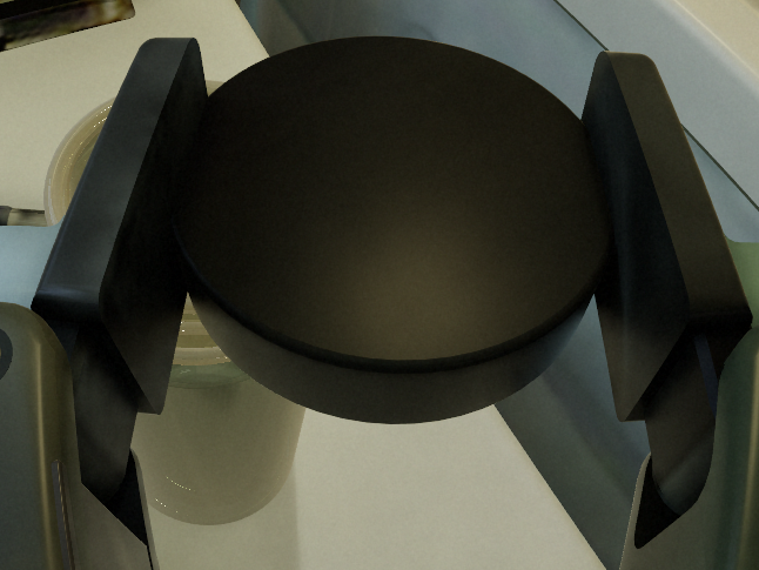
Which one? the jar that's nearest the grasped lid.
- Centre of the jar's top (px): x=193, y=174
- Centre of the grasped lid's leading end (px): x=388, y=237
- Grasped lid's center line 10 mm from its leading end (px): x=392, y=183
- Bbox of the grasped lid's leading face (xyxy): [182, 104, 589, 424]
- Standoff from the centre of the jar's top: 7 mm
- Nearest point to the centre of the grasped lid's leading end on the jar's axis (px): x=192, y=139
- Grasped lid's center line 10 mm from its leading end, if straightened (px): x=404, y=184
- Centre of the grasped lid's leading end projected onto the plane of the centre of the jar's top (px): x=378, y=269

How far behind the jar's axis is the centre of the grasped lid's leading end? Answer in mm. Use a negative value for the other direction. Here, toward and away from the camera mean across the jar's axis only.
-13

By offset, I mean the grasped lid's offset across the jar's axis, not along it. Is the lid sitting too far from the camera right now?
No

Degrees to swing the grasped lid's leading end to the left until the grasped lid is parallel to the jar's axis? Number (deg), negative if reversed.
7.9

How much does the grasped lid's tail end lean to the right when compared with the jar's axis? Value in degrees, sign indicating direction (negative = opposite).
-7.9

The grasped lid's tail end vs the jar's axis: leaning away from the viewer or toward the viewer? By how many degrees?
0.3° away
